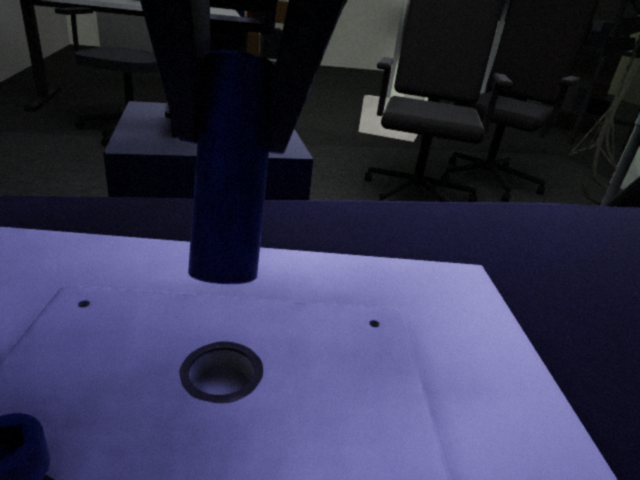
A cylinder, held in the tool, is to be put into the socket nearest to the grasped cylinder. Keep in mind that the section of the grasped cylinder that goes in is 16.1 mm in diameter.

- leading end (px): [223, 276]
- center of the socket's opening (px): [221, 369]
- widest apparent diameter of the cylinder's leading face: 69 px
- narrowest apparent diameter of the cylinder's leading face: 15 px
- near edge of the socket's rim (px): [221, 395]
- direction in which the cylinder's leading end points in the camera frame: [-0.11, 0.99, 0.13]
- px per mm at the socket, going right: 3.8
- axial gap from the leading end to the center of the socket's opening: 3.0 cm
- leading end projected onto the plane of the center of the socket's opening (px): [222, 368]
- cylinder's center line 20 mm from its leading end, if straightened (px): [223, 199]

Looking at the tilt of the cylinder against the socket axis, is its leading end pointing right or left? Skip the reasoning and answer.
left

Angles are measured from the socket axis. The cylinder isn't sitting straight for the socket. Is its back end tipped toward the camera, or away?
Away
